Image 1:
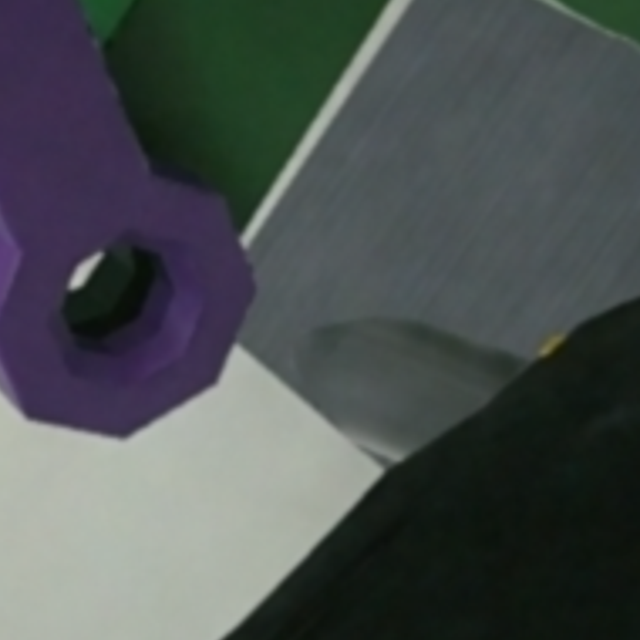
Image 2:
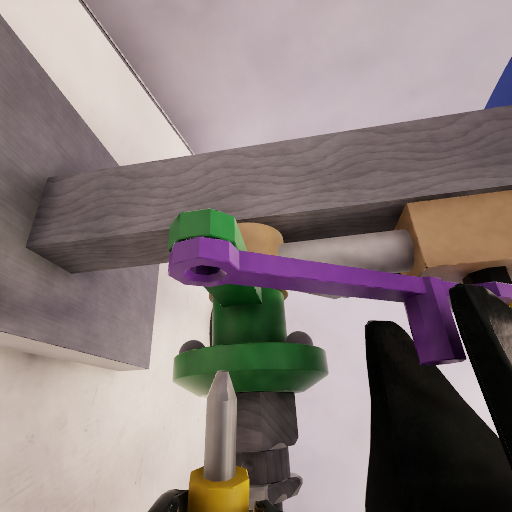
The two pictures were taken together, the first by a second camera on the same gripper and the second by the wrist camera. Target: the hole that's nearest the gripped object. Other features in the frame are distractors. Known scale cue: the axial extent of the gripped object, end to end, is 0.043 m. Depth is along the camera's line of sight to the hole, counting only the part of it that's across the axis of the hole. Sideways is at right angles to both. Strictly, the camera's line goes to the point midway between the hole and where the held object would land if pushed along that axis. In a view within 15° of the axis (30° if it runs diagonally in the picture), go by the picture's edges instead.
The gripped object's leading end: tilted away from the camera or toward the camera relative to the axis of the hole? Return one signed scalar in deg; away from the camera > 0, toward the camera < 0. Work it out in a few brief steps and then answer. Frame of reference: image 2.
If it were straight, the gripped object would be seen about 84° from end-on
It's seen about 96° from end-on
Its tail end leans 96 - 84 = 12° away from the camera, so its leading end points toward the camera
=> -12
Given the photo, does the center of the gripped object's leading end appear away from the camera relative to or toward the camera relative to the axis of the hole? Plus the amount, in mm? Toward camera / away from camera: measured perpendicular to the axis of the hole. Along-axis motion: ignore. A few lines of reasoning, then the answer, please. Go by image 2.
Image 2: leading end at [222, 370], hole at [205, 274]
Image 1: leading end at [306, 351], hole at [127, 308]
Let g be the gap along the axis, d the offset away from image 2's camera, and s the offset to the right in image 2
s ≈ 4.8 mm
In image 2 it looks 23.3 mm out along the axis: 0.92 g + 0.38 d - 0.01 s = 23.3
In image 1 it looks -4.8 mm across the axis (down is positive): -0.99 d - 0.12 s = -4.8
Solving: g = 23.6 mm, d = 4.3 mm
=> Away, 4.3 mm
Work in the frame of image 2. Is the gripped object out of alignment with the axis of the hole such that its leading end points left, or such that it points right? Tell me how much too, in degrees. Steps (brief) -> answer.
Leading end at [222, 370]
20 mm back along its center line: [219, 464]
If it were straight, that would be at [222, 469]
The difference has a component of 2.1 px left
At about 4.58 px/mm, that's 2.1 / 4.58 = 0.5 mm
Its tail end leans asin(0.5 / 20) = 1° that way, so its leading end points right
=> Right, 1°
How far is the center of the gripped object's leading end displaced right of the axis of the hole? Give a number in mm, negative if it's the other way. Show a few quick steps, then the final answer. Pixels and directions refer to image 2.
Leading end at [222, 370], hole at [205, 274]
Gap along the axis ≈ 23.5 mm
Pushed straight in, it lands at [223, 280]
Its miss has a component of 18.2 px right
Scale that way ≈ 3.77 px/mm
Offset = 18.2 / 3.77 = 4.8 mm
=> 4.8
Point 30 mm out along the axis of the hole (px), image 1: [351, 499]
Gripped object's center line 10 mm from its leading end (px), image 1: [420, 395]
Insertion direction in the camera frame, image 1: [-0.53, -0.33, 0.78]
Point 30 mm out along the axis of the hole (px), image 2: [201, 400]
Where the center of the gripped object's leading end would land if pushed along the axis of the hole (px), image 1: [133, 216]
